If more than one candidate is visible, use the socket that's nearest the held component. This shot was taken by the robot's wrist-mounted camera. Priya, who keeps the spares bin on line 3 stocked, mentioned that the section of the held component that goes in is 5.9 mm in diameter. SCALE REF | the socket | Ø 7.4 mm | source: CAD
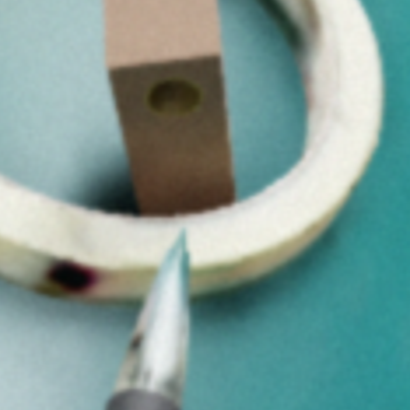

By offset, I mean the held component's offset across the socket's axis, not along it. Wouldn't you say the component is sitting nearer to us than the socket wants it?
Yes

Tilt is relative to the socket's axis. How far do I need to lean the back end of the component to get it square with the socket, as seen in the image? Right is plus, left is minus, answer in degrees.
13°

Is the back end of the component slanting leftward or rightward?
It slants leftward.

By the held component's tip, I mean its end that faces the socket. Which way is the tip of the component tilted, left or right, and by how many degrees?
Right, 13 degrees
